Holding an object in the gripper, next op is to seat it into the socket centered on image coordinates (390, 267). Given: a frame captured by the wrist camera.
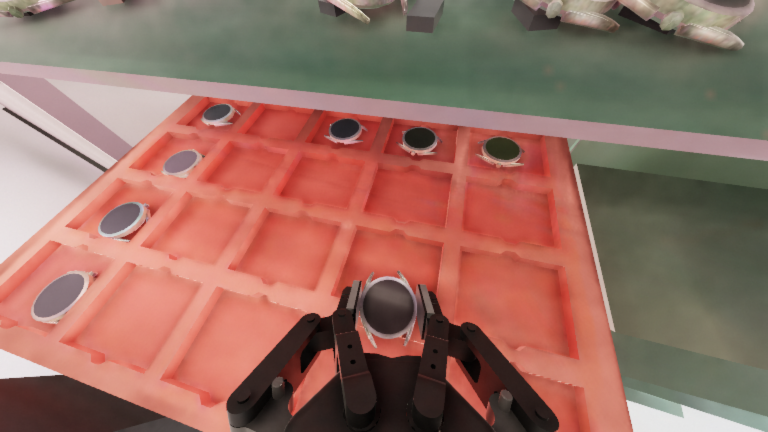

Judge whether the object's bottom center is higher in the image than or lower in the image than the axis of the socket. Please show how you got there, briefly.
Bottom at (387, 306), socket at (390, 267)
Gap along the axis ≈ 5.2 mm
Pushed straight in, it lands at (387, 308)
Its miss has a component of 40.3 px down in the image
Scale that way ≈ 1.15 px/mm
Offset = 40.3 / 1.15 = 35.0 mm
=> lower
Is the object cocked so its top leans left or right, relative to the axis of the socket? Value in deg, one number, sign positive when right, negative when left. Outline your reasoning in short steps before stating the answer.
Bottom at (387, 306)
10 mm back along its center line: (388, 305)
If it were straight, that would be at (387, 304)
The difference has a component of 1.2 px right
At about 1.27 px/mm, that's 1.2 / 1.27 = 0.9 mm
Its top leans asin(0.9 / 10) = 5° that way, so its bottom points left
=> 5
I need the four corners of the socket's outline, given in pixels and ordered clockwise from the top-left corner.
(356, 221), (445, 238), (433, 328), (328, 300)
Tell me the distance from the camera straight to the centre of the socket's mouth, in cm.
21.6 cm
